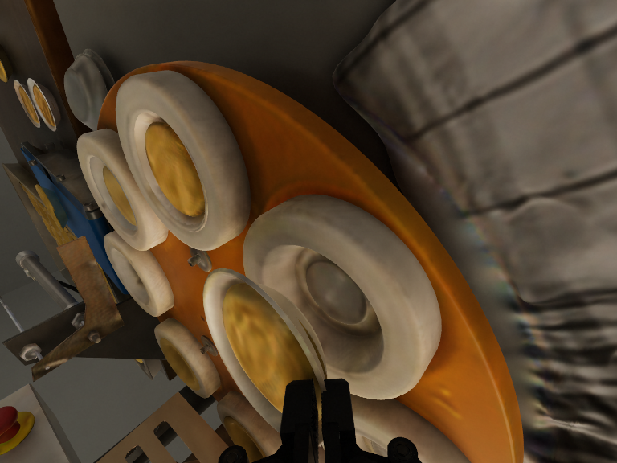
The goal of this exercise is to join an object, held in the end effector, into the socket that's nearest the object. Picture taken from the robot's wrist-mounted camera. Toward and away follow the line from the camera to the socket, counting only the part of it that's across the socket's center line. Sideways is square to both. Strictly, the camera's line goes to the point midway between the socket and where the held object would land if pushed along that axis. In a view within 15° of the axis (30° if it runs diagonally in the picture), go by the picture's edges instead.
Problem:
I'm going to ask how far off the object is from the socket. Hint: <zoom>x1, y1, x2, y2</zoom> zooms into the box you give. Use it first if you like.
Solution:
<zoom>170, 143, 490, 463</zoom>
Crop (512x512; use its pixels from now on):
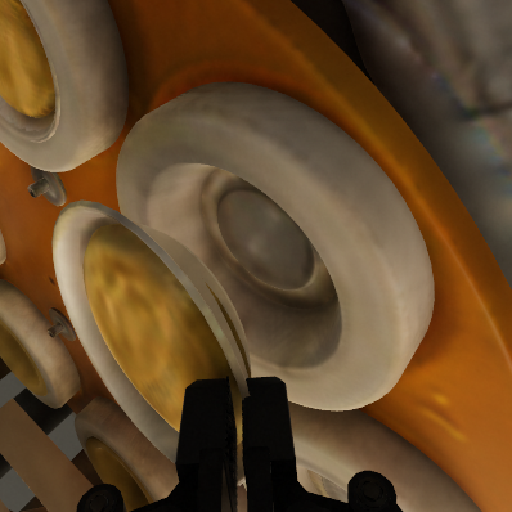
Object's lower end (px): (182, 311)
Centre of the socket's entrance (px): (234, 270)
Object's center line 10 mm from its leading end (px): (152, 333)
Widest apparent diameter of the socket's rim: 247 px
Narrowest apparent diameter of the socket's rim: 130 px
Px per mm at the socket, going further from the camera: 1.8
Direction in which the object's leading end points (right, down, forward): [0.69, -0.35, 0.63]
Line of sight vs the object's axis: 63°
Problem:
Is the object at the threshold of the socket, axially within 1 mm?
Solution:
No
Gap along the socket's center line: 23.9 mm
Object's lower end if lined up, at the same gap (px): (178, 322)
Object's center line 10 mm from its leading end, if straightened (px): (154, 336)
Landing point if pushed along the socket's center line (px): (240, 258)
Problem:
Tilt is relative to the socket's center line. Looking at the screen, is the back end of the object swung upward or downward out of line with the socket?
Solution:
upward
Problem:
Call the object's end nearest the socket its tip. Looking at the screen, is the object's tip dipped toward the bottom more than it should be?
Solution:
Yes
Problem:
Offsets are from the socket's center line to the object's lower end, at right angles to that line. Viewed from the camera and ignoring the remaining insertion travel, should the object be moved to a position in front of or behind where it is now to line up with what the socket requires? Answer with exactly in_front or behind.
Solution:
behind
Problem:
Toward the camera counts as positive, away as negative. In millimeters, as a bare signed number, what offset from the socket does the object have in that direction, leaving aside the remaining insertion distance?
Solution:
6.3
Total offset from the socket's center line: 6.5 mm
